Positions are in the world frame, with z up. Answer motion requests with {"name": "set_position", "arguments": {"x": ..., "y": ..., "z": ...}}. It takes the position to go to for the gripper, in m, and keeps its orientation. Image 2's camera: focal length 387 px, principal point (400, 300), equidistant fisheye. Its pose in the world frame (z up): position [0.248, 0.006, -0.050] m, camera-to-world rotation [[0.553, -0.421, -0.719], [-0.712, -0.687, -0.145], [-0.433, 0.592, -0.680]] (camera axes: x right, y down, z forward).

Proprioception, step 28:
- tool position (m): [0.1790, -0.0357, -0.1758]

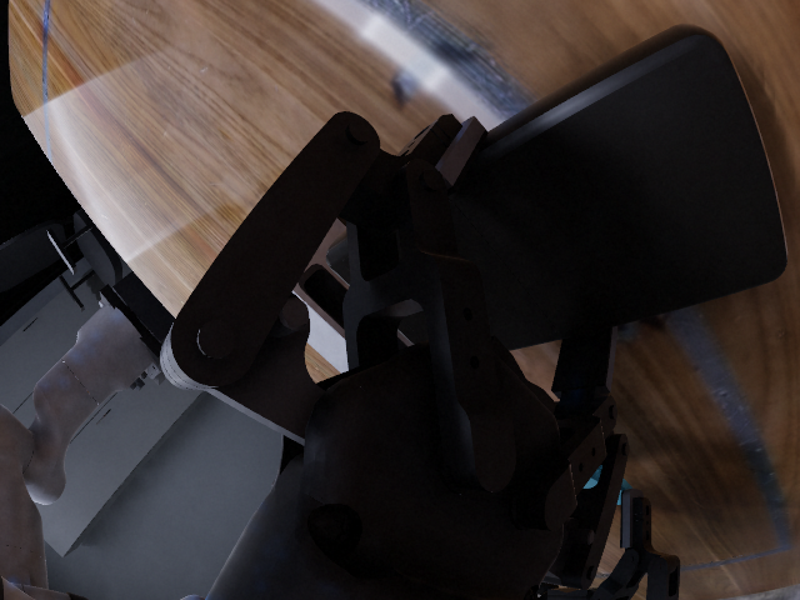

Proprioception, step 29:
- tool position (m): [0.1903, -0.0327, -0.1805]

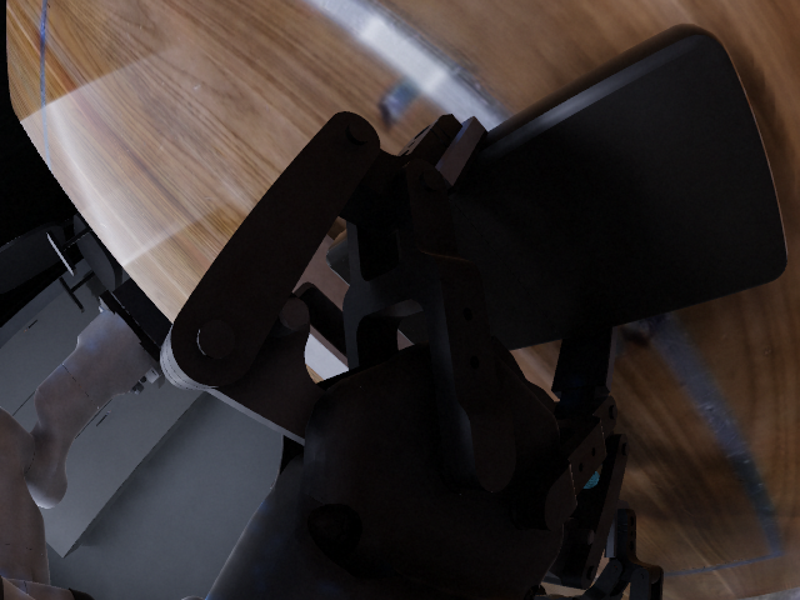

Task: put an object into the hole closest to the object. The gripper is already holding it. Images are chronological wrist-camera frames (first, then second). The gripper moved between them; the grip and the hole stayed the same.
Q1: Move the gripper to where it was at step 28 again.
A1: {"name": "set_position", "arguments": {"x": 0.1790, "y": -0.0357, "z": -0.1758}}
